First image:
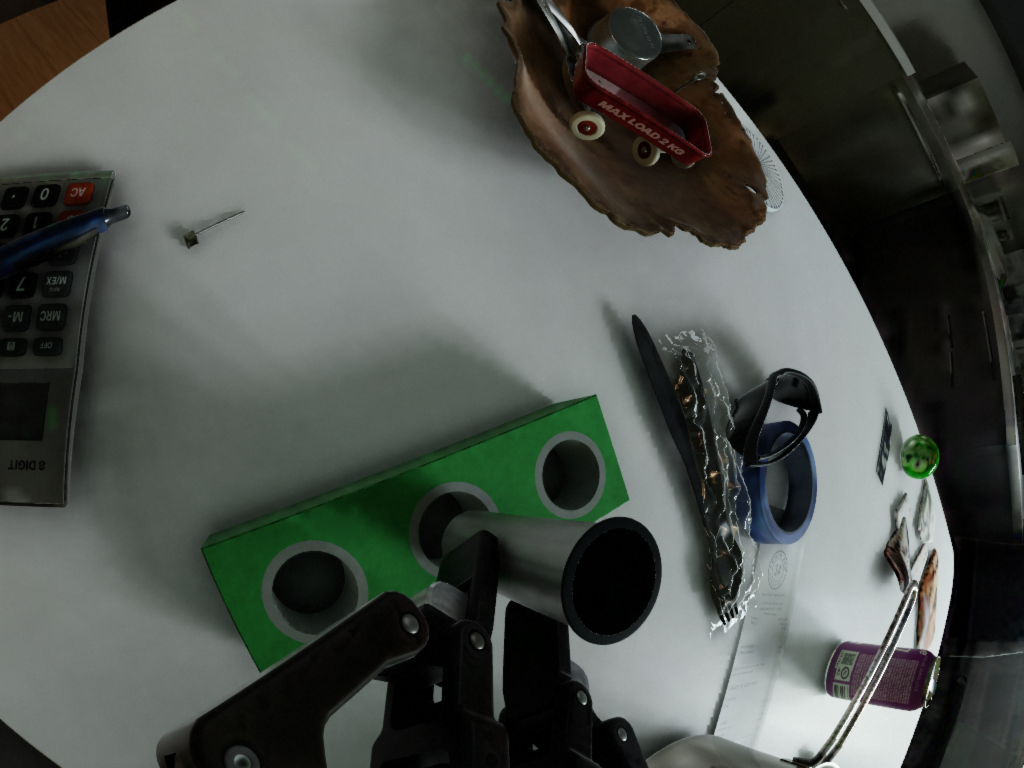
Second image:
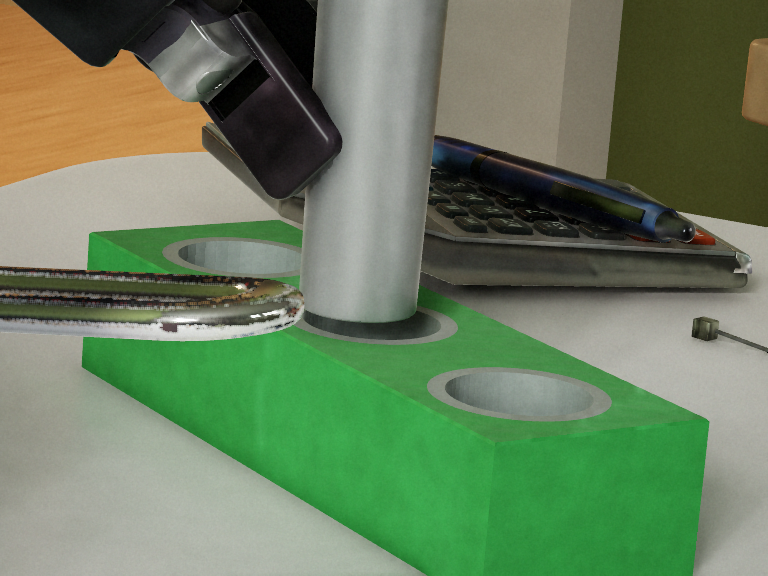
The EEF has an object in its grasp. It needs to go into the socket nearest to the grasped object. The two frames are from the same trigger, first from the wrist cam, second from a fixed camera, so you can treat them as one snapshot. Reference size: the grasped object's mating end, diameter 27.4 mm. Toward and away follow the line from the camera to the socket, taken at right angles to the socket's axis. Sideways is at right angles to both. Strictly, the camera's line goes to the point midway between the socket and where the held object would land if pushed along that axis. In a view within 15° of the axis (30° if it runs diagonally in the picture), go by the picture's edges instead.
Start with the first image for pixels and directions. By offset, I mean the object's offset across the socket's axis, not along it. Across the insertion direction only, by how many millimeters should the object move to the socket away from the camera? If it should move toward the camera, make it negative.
-6 mm
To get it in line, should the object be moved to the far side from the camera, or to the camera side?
To the camera side, 6 mm.
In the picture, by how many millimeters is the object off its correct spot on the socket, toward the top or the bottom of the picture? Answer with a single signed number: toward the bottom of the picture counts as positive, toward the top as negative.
+3 mm
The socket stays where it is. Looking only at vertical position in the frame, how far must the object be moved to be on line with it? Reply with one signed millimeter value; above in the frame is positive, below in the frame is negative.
+3 mm
